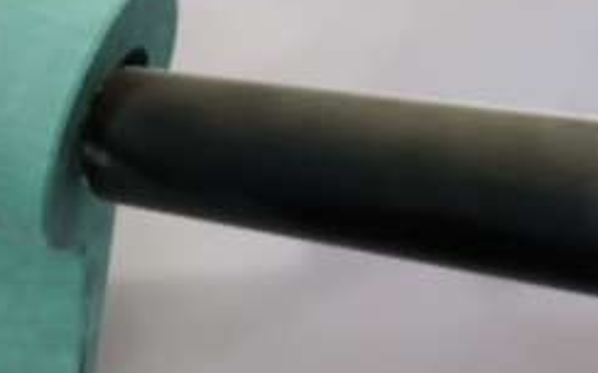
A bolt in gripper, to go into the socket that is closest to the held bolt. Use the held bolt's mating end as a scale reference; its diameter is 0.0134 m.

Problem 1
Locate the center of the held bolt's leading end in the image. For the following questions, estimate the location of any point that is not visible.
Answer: (114, 134)
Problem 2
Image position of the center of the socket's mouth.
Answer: (115, 118)
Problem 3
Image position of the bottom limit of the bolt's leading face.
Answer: (98, 200)
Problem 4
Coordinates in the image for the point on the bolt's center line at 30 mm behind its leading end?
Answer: (431, 181)
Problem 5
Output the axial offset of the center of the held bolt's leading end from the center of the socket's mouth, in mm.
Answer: 1.8 mm
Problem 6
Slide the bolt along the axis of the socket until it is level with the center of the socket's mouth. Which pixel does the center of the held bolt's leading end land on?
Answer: (97, 128)
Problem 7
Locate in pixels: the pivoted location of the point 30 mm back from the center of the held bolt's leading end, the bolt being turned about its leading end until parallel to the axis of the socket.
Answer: (421, 245)
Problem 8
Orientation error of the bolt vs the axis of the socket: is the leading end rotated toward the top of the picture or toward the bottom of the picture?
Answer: Down
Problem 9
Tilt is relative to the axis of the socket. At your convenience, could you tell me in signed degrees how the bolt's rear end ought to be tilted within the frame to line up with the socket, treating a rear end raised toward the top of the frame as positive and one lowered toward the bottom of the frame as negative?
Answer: -10°
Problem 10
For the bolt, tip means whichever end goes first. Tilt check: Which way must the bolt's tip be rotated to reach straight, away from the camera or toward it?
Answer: The tip must be rotated 13° toward the camera.
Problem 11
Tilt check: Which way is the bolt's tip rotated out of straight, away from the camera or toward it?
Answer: The tip is rotated 13° away from the camera.
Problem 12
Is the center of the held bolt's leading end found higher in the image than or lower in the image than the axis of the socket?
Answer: Lower
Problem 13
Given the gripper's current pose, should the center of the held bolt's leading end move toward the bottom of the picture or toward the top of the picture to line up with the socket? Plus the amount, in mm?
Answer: Up, 1.5 mm
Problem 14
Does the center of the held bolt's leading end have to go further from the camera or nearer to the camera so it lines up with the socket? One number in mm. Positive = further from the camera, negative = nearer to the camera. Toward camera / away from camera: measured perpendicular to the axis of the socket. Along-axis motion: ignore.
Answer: 4.9
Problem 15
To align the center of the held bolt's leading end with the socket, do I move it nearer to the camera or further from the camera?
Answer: Further
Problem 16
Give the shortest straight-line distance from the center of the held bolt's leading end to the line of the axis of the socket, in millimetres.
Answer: 5.1 mm
